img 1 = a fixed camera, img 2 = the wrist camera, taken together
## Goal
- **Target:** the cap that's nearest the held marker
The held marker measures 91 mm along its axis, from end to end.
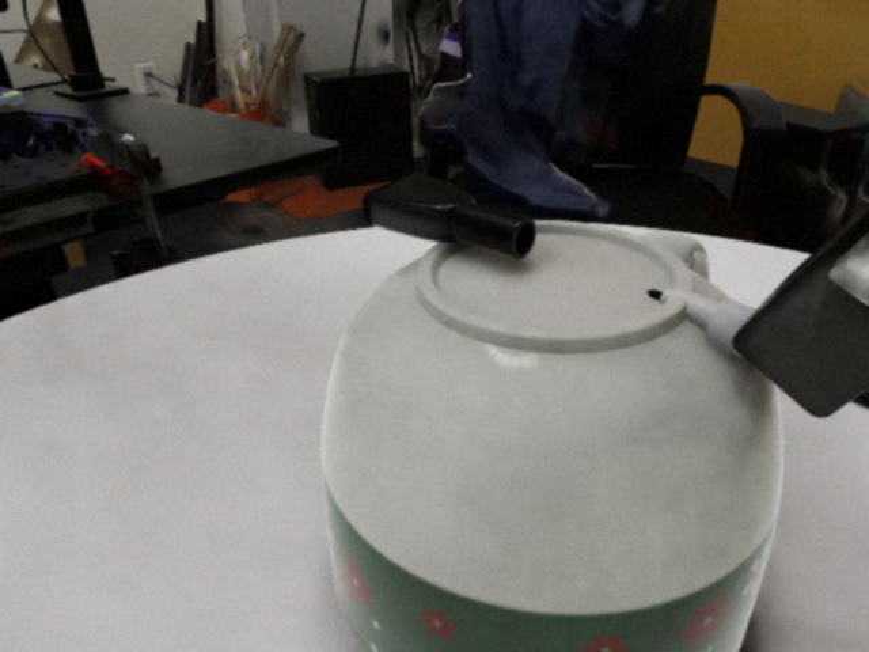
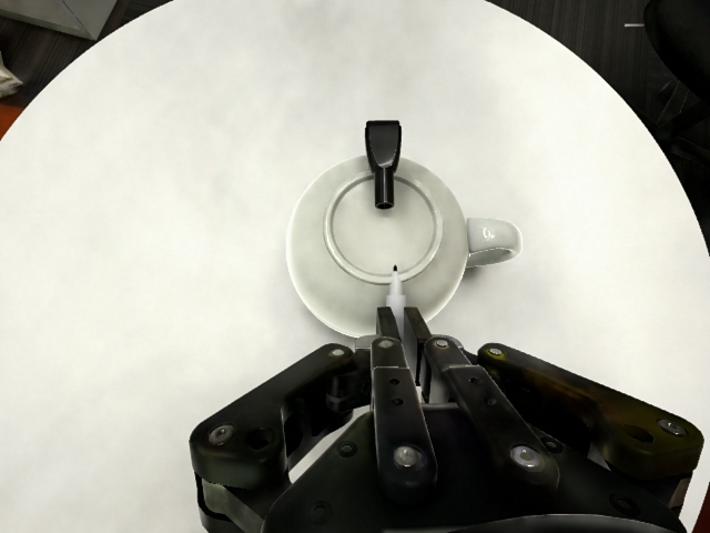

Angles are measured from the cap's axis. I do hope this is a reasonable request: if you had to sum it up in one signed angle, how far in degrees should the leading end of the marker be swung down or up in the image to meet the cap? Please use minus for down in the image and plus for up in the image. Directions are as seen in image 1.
-5°

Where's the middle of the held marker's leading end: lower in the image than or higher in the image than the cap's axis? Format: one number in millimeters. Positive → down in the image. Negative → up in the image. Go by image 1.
3.4

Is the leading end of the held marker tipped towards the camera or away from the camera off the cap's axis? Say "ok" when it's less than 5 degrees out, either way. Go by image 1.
ok

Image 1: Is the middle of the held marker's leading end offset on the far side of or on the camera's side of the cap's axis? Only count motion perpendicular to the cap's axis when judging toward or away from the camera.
far side
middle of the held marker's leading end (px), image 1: [646, 290]
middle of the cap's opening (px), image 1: [524, 238]
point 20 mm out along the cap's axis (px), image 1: [600, 260]
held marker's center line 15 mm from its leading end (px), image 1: [711, 317]
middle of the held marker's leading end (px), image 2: [395, 263]
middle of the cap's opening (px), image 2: [384, 206]
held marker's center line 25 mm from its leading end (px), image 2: [395, 312]
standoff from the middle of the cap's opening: 28.9 mm
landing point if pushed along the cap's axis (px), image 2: [393, 210]
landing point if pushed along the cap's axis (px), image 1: [536, 257]
